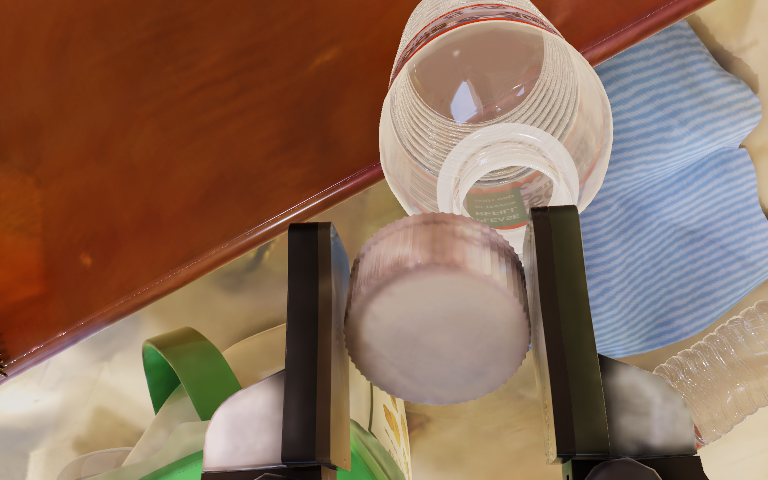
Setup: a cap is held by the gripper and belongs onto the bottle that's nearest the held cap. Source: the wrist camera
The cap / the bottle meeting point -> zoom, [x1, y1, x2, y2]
[250, 70, 650, 470]
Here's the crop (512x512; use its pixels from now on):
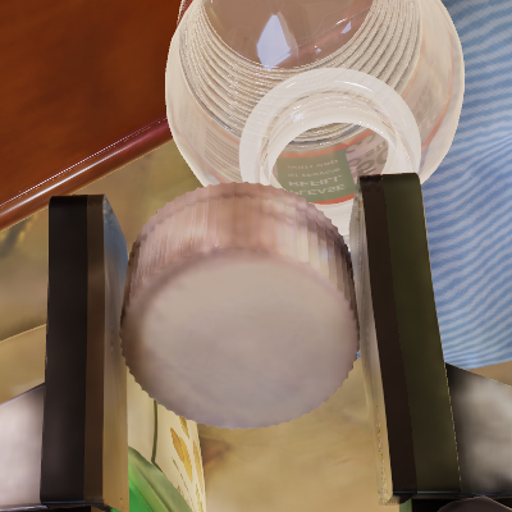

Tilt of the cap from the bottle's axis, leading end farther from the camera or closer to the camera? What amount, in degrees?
closer, 8°

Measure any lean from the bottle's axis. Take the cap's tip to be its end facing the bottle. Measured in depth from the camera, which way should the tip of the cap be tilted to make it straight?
Away from the camera

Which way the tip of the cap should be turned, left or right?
It should be turned to the left.

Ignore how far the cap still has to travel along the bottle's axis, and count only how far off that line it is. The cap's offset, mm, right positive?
-16.1 mm

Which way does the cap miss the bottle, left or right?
left

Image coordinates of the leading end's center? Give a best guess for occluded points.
(239, 275)

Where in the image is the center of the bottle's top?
(336, 185)

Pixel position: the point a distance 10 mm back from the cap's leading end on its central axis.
(238, 321)

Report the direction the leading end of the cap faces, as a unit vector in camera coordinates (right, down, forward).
[0.06, -0.53, 0.85]

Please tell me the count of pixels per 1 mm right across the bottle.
6.2

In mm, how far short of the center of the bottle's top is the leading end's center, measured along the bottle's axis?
31.1 mm

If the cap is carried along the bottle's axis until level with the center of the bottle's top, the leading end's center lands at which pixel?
(238, 190)

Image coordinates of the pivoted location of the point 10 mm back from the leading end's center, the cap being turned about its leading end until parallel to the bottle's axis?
(239, 312)
